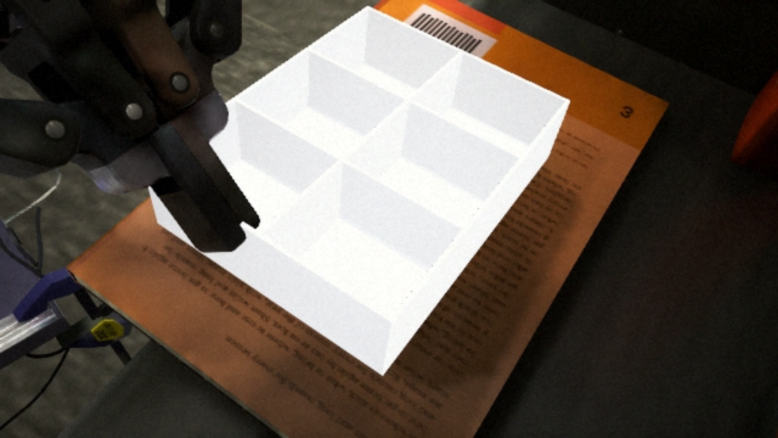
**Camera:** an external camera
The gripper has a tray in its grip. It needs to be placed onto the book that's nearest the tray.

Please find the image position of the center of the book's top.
[411, 172]

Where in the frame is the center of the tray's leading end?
[370, 187]

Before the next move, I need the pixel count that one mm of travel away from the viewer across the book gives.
2.0

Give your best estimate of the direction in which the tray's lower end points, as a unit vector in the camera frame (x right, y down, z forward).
[-0.11, 0.65, 0.75]

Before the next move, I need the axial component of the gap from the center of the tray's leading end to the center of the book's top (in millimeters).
9.8 mm

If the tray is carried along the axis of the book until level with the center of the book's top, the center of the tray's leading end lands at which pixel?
[368, 203]

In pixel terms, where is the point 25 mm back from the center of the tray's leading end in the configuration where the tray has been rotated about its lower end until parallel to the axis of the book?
[375, 141]

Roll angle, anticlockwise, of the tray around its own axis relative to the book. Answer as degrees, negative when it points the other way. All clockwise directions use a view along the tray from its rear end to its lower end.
0

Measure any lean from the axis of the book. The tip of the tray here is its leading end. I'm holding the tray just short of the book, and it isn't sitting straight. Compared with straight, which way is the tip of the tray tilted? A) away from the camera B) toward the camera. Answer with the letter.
B

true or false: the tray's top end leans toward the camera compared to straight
false

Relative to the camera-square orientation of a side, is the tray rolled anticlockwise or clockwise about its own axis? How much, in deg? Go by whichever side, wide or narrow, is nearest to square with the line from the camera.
Clockwise, 30°

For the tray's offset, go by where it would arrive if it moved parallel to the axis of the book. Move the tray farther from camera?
Yes

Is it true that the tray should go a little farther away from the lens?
Yes
